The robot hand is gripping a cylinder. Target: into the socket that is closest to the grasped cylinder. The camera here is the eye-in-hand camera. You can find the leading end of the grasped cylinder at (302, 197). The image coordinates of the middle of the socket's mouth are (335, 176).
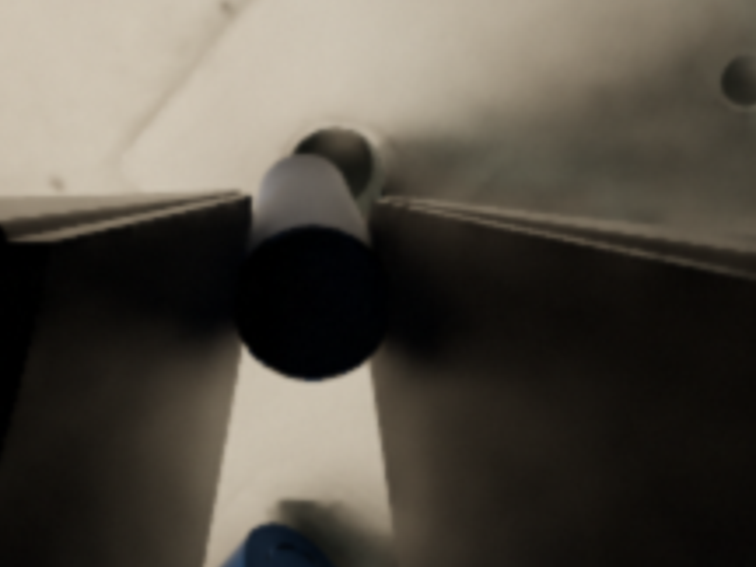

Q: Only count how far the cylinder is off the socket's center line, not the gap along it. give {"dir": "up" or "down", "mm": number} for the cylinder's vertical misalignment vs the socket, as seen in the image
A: {"dir": "down", "mm": 3}
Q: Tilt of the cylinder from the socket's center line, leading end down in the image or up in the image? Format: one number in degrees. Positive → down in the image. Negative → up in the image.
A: -1
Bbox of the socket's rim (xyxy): [286, 128, 383, 224]
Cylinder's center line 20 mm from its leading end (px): (305, 227)
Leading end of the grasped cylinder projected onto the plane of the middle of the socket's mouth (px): (302, 195)
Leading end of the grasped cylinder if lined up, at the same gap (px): (336, 177)
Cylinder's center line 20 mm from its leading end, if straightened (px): (306, 225)
